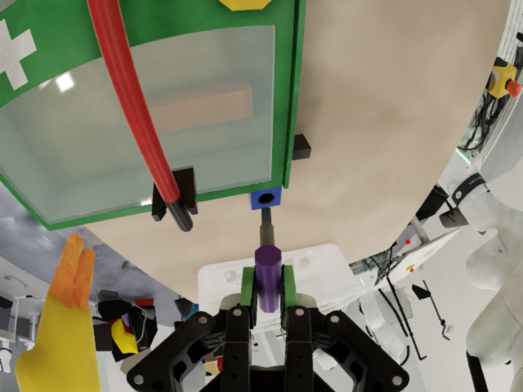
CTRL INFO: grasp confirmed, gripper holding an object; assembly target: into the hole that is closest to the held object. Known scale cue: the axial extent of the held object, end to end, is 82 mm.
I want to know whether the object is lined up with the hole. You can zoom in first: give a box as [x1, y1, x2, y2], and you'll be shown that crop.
[230, 160, 330, 260]
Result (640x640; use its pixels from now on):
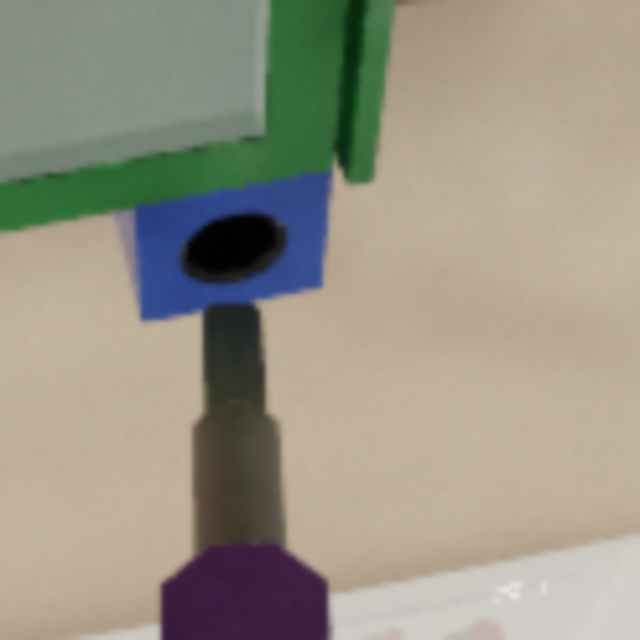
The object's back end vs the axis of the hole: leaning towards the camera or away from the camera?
towards
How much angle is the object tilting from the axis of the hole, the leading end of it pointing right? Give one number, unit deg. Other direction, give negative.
10
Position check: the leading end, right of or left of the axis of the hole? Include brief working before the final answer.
Leading end at [232, 318], hole at [233, 249]
Gap along the axis ≈ 11.3 mm
Pushed straight in, it lands at [213, 254]
Its miss has a component of 21.4 px left
Scale that way ≈ 7.01 px/mm
Offset = 21.4 / 7.01 = 3.1 mm
Answer: left
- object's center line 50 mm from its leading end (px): [242, 614]
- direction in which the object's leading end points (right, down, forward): [-0.01, -0.64, 0.77]
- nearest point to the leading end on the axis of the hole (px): [253, 313]
